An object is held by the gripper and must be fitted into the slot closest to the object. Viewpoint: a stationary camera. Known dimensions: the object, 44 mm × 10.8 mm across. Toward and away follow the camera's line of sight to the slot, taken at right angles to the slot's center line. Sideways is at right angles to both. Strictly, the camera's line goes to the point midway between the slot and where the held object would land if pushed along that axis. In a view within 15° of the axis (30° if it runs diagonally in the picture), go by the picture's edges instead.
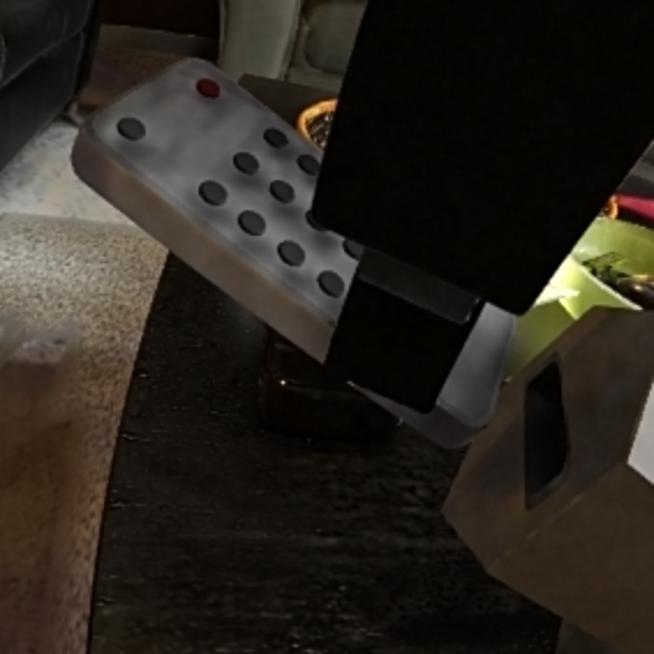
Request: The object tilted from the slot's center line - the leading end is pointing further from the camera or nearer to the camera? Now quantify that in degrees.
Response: 1.3° nearer
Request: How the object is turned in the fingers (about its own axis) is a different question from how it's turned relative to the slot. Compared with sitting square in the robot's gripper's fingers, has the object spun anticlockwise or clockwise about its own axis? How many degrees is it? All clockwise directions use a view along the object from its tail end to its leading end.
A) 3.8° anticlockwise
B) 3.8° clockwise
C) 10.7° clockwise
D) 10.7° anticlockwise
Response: B
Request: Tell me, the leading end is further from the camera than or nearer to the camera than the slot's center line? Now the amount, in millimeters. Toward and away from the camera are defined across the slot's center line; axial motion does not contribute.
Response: 0.7 mm further
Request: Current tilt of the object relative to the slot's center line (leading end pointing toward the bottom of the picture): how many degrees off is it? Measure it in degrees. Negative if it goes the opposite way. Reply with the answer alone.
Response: -1.3
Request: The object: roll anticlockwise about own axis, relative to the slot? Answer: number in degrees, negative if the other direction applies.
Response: -12.6
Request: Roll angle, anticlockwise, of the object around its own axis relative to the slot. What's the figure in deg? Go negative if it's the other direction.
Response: -12.6
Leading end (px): x=494, y=381
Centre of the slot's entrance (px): x=544, y=420
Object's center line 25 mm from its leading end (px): x=404, y=312
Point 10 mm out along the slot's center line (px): x=512, y=394
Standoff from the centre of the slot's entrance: 15.0 mm
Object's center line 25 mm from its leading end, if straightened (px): x=406, y=310
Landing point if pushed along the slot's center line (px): x=543, y=420
